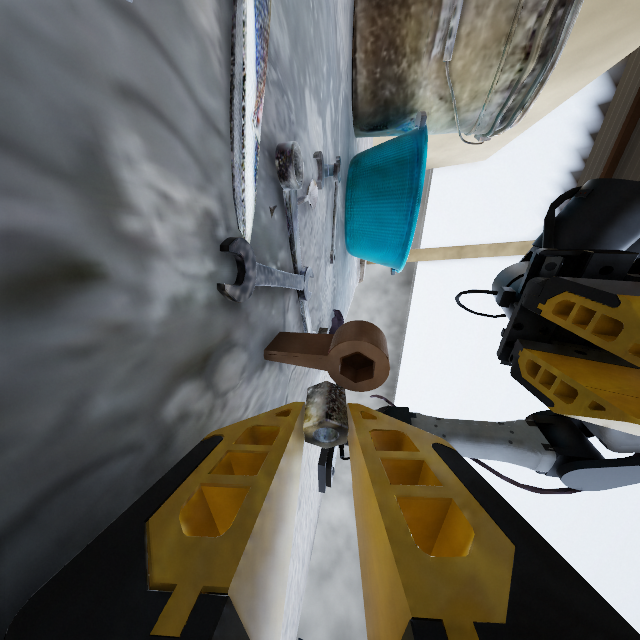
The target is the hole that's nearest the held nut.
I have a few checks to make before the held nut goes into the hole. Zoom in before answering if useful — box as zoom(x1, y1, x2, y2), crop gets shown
zoom(270, 320, 400, 450)
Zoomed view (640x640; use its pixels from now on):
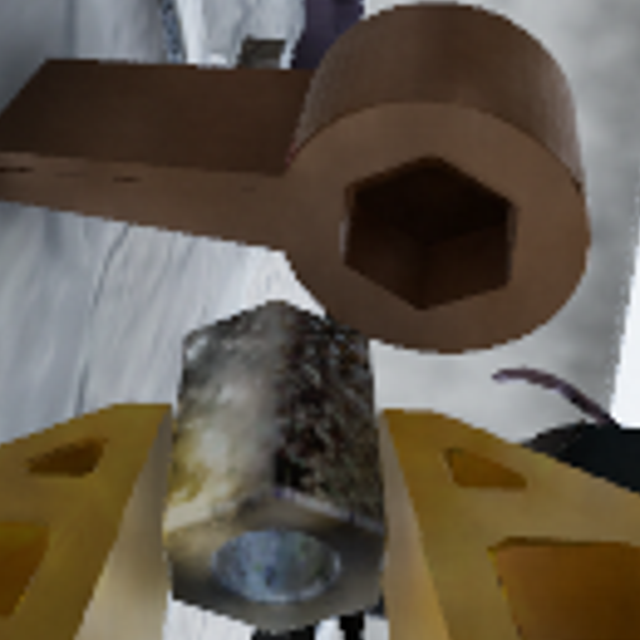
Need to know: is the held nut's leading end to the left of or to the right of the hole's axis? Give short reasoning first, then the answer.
Leading end at (276, 371), hole at (427, 235)
Gap along the axis ≈ 18.7 mm
Pushed straight in, it lands at (309, 246)
Its miss has a component of 114.0 px to the left
Scale that way ≈ 9.24 px/mm
Offset = 114.0 / 9.24 = 12.3 mm
Answer: left
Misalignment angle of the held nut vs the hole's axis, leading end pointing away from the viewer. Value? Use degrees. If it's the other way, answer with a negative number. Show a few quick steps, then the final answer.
If it were straight, the held nut would be seen about 46° from end-on
It's seen about 51° from end-on
Its tail end leans 51 - 46 = 5° away from the viewer, so its leading end points toward the viewer
Answer: -5
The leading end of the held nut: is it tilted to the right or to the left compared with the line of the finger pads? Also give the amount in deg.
0 degrees
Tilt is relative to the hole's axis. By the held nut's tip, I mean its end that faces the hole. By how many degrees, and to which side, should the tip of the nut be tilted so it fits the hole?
11° to the right
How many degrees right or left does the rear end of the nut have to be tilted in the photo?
11° left.
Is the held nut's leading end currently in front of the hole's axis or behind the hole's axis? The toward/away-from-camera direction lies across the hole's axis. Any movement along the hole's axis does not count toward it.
behind
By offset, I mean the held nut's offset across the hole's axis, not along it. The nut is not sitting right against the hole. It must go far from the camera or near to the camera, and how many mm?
Near to the camera, by 4.9 mm.
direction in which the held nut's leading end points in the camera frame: [0.03, -0.51, 0.86]
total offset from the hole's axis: 13.3 mm
